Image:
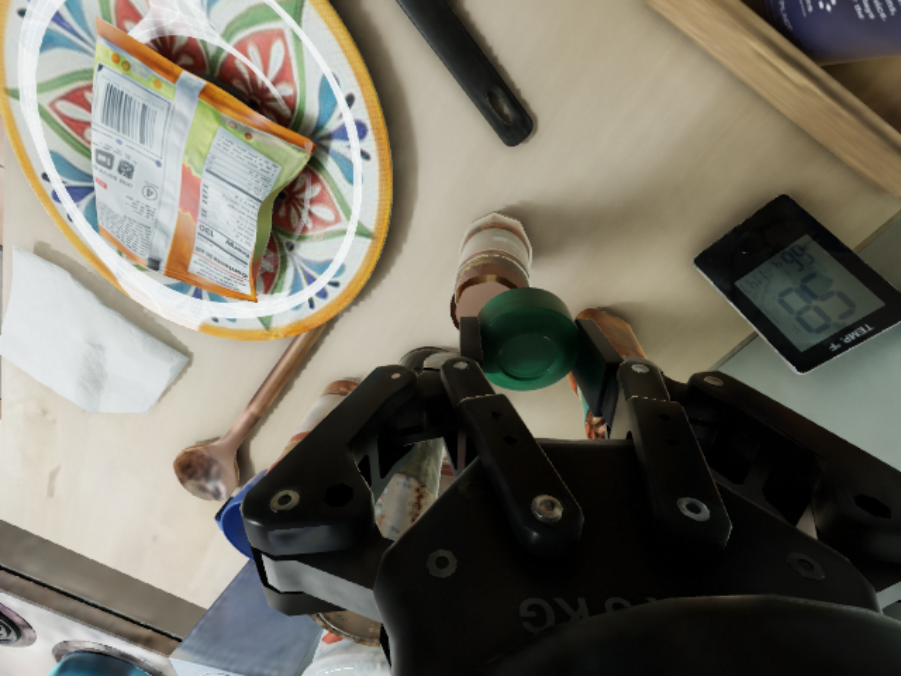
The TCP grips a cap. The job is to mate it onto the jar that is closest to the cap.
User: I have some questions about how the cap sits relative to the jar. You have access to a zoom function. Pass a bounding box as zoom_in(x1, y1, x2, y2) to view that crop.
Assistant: zoom_in(410, 180, 650, 420)
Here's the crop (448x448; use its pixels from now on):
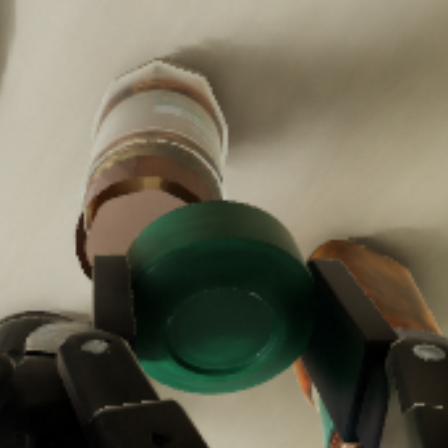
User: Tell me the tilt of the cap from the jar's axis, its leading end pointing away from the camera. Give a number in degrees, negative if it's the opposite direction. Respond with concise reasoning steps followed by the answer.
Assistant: If it were straight, the cap would be seen about 27° from end-on
It's seen about 36° from end-on
Its tail end leans 36 - 27 = 9° away from the camera, so its leading end points towards the camera
=> -9
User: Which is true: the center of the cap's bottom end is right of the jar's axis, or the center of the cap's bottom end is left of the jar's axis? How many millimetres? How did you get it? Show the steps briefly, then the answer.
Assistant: Leading end at (209, 278), jar at (144, 245)
Gap along the axis ≈ 17.9 mm
Pushed straight on, it lands at (208, 244)
Its miss has a component of 63.3 px right
Scale that way ≈ 4.11 px/mm
Offset = 63.3 / 4.11 = 15.4 mm
=> Right, 15.4 mm
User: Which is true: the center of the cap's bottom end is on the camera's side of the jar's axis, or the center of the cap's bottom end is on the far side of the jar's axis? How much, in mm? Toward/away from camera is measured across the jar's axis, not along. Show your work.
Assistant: Leading end at (209, 278), jar at (144, 245)
Gap along the axis ≈ 17.9 mm
Pushed straight on, it lands at (208, 244)
Its miss has a component of 3.3 px towards the camera
Scale that way ≈ 3.73 px/mm
Offset = 3.3 / 3.73 = 0.9 mm
=> Camera's side, 0.9 mm
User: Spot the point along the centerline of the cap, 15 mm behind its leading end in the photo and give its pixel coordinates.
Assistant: (218, 320)
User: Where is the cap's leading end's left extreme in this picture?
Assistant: (119, 280)
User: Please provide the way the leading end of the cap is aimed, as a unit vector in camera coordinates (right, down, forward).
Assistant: [0.02, -0.60, 0.80]
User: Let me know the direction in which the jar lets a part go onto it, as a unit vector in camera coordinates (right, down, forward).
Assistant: [0.13, -0.48, 0.87]
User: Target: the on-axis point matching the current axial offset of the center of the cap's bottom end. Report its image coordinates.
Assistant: (140, 279)
